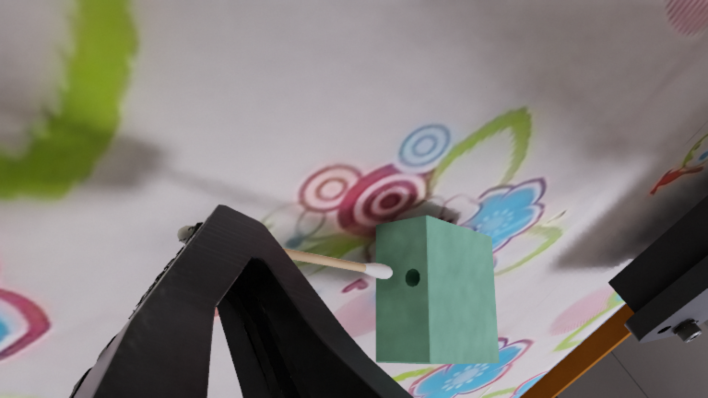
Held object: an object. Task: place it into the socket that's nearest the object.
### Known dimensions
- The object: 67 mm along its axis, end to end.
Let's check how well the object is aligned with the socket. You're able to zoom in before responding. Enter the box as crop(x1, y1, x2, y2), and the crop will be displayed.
crop(290, 200, 450, 360)
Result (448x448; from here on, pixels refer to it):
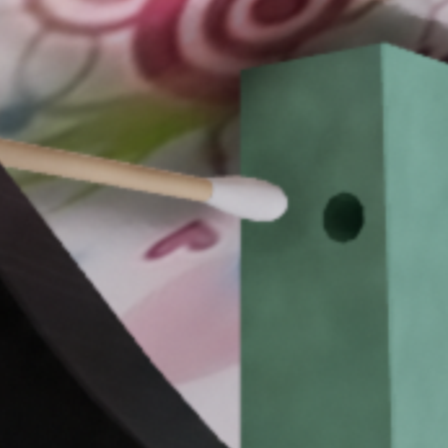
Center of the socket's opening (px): (343, 217)
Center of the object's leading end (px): (281, 204)
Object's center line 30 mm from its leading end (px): (68, 163)
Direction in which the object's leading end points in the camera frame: [0.66, 0.22, 0.72]
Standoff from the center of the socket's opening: 7 mm
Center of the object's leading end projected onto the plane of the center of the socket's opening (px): (321, 211)
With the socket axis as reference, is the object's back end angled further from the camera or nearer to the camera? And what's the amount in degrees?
Nearer, 1°
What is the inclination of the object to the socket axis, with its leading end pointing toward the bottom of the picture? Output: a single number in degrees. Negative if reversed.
0
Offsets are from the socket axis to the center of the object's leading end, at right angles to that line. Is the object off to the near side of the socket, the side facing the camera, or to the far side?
far
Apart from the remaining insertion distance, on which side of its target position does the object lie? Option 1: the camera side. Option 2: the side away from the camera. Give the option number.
2
